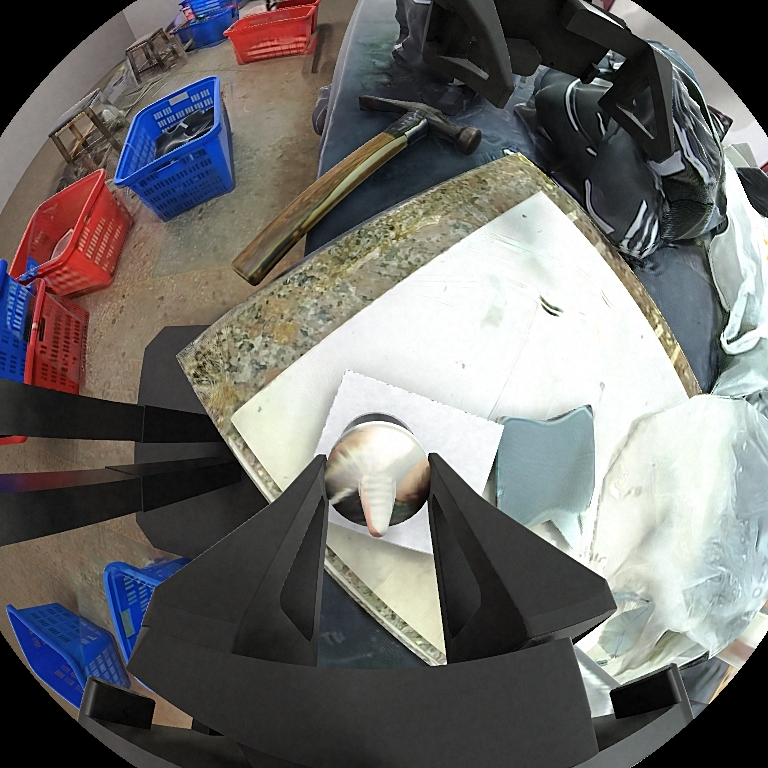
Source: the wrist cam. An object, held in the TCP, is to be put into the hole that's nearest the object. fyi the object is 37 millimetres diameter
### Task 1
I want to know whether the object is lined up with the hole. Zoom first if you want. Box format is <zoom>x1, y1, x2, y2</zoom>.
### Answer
<zoom>270, 370, 490, 590</zoom>
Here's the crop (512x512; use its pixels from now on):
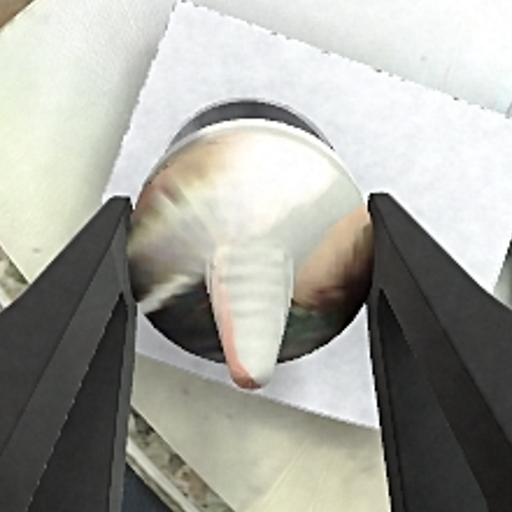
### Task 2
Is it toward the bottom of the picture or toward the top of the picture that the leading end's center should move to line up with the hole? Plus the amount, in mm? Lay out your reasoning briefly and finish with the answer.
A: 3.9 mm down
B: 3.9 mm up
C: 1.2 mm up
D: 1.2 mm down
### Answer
Leading end at (250, 227), hole at (247, 193)
Gap along the axis ≈ 27.0 mm
Pushed straight in, it lands at (248, 213)
Its miss has a component of 19.7 px toward the bottom of the picture
Scale that way ≈ 5.0 px/mm
Offset = 19.7 / 5.0 = 3.9 mm
=> B
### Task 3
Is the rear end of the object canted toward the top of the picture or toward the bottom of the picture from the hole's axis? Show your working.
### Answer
Leading end at (250, 227)
30 mm back along its center line: (251, 324)
If it were straight, that would be at (254, 254)
The difference has a component of 72.6 px toward the bottom of the picture
At about 7.89 px/mm, that's 72.6 / 7.89 = 9.2 mm
Its rear end leans asin(9.2 / 30) = 18° that way, so its leading end points toward the top of the picture
=> down
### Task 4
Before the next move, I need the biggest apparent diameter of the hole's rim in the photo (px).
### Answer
193
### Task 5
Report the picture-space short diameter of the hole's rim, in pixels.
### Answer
190
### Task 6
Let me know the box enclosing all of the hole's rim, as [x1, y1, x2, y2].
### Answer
[151, 97, 343, 287]
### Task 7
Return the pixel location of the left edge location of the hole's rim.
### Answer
(150, 192)
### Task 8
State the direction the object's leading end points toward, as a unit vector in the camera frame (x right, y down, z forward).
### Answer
[-0.02, -0.15, 0.99]
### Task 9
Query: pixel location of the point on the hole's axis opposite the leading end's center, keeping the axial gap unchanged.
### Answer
(249, 203)
